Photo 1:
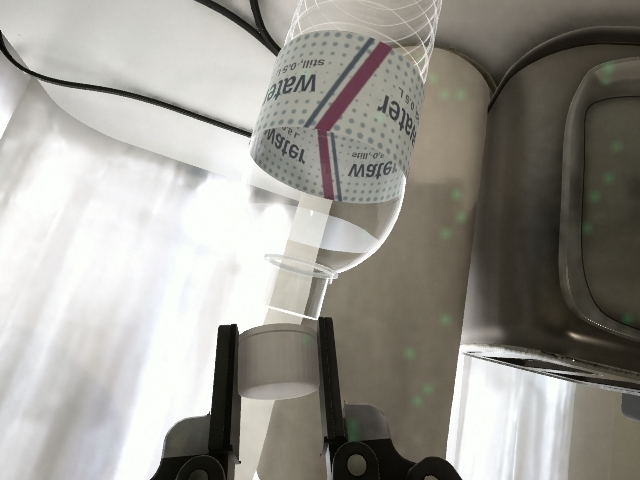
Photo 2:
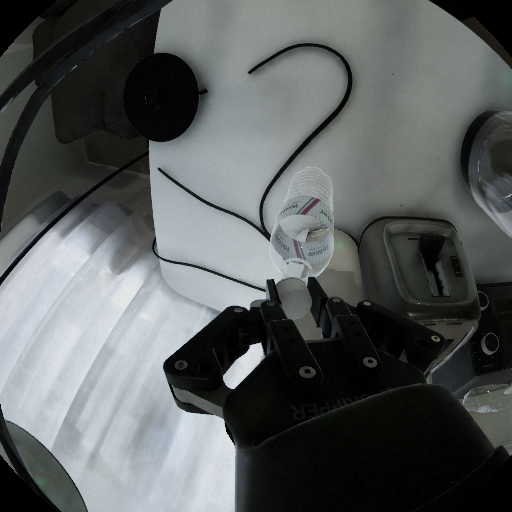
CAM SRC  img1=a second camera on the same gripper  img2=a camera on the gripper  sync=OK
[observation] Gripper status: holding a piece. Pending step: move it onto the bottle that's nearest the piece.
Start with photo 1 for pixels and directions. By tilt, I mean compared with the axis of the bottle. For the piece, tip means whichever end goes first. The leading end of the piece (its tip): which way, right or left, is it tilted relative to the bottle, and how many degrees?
Left, 17°
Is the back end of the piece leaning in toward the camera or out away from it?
toward
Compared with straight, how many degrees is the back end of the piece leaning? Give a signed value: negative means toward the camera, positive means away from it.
-22°
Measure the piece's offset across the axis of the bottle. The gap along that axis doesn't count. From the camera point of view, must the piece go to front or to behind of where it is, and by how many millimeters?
To behind, 3 mm
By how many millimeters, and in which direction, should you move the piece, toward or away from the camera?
3 mm away from the camera
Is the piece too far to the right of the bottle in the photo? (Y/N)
N
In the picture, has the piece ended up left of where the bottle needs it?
Yes
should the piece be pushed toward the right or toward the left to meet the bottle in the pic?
toward the right
